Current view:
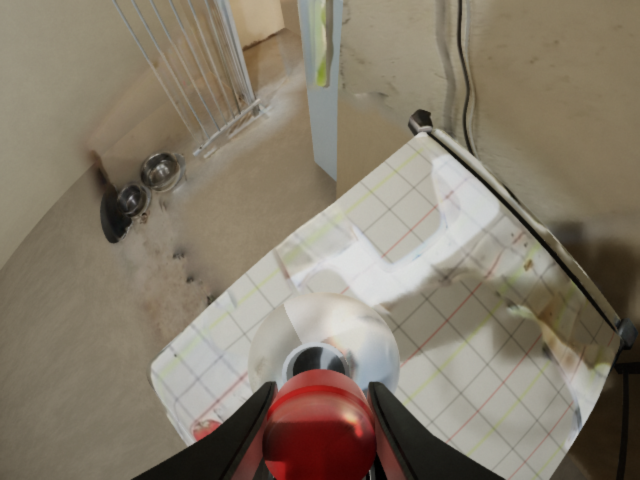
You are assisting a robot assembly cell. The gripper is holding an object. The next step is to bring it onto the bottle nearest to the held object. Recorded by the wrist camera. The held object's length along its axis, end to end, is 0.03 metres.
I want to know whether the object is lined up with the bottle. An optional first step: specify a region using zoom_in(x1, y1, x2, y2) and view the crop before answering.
zoom_in(210, 230, 450, 470)
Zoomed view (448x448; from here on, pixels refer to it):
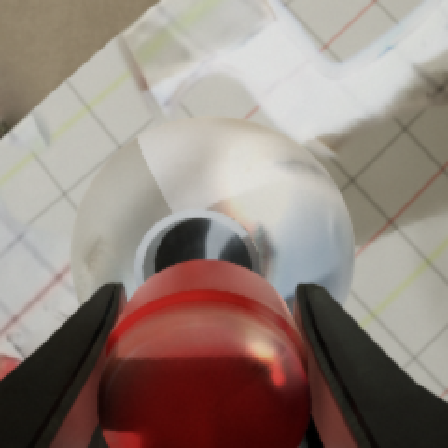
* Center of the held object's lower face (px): (206, 339)
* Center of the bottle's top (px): (197, 270)
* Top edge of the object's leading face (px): (206, 257)
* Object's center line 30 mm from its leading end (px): (204, 418)
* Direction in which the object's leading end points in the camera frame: [0.01, 0.20, 0.98]
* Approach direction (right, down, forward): [0.07, 0.32, 0.94]
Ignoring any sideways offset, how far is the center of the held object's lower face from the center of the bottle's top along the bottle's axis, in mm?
Can't tell exactly from nearly end-on: probably 2 to 14 mm. A look from the side would settle it.
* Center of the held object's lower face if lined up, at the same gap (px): (192, 275)
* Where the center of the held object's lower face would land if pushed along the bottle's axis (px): (210, 330)
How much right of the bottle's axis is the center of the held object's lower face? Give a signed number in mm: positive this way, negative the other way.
+2.3
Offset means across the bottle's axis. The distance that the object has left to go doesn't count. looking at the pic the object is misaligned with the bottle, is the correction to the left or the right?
to the left
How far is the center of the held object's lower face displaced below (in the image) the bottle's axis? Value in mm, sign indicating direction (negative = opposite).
+10.9
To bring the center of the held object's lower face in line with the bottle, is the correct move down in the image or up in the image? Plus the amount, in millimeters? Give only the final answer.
Up, 10.9 mm
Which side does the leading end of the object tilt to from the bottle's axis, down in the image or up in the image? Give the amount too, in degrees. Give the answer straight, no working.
Up, 7°
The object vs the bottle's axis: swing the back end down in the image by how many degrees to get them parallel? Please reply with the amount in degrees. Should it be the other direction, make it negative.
-7
